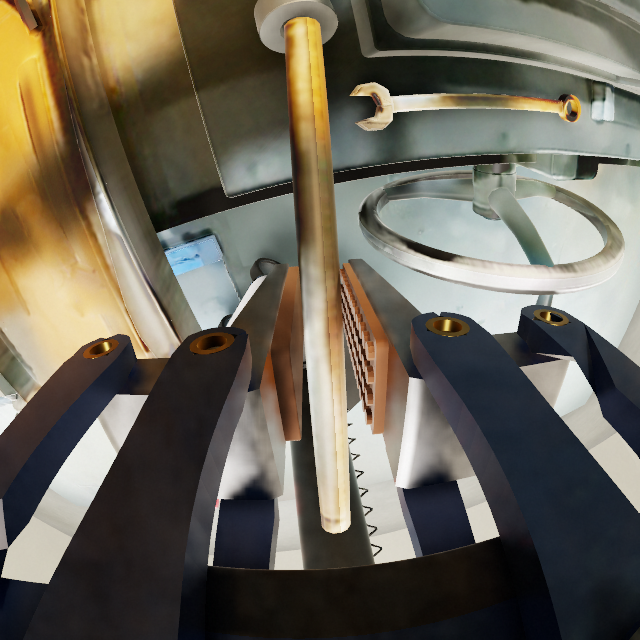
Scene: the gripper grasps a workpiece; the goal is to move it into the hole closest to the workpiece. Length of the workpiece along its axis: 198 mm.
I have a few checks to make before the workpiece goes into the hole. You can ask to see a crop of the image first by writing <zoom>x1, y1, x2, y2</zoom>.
<zoom>220, 0, 390, 170</zoom>
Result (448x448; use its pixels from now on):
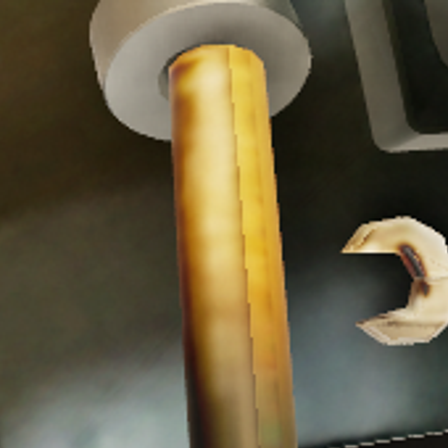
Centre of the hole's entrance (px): (209,76)
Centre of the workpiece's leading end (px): (216,72)
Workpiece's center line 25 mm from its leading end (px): (226,212)
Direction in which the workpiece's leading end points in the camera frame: [-0.07, -0.97, -0.22]
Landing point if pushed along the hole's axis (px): (210,55)
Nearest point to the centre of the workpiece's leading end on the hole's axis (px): (215,93)

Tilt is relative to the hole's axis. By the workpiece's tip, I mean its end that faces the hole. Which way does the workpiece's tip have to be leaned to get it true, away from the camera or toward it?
Away

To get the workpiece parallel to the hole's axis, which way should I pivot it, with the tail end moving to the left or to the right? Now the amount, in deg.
Right, 11 degrees

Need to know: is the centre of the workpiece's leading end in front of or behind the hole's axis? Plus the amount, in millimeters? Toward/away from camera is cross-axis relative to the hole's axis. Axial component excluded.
In front, 4.2 mm

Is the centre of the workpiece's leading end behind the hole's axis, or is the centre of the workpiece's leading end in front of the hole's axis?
In front
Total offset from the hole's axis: 4.3 mm
